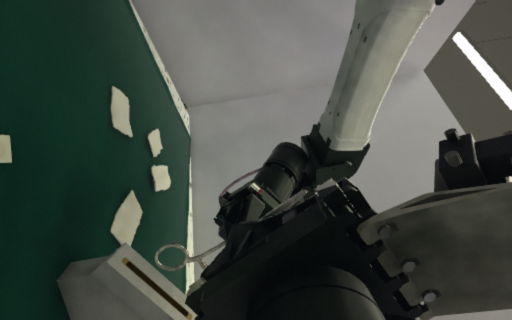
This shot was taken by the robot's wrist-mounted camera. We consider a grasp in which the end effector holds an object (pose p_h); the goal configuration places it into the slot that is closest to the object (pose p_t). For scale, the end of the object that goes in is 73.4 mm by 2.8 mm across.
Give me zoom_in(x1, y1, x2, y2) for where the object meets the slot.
zoom_in(40, 30, 330, 320)
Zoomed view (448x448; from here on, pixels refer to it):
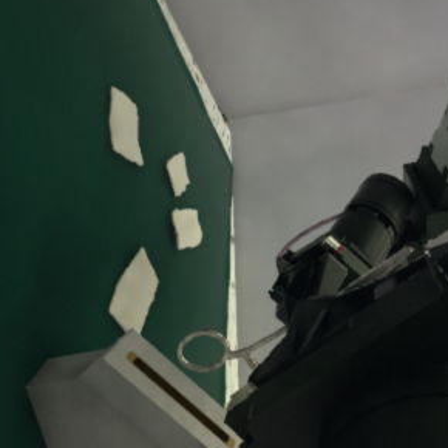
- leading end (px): (212, 394)
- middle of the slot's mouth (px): (182, 401)
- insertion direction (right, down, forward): [-0.70, 0.52, 0.49]
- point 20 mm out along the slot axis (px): (200, 392)
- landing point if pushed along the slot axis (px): (194, 402)
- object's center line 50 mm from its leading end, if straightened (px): (265, 368)
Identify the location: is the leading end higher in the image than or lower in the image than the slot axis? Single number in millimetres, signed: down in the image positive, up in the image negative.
+3.7
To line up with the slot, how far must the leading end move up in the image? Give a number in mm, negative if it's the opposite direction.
+3.7
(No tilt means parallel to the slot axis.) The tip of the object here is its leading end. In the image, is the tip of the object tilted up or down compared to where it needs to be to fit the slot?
down
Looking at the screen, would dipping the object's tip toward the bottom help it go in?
No
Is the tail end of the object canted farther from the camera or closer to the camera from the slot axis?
farther
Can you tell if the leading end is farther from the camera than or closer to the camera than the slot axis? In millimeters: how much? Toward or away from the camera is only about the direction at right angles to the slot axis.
farther, 6.5 mm
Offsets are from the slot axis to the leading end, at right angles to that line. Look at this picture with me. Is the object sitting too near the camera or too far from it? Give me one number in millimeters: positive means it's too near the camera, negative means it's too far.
-6.5 mm
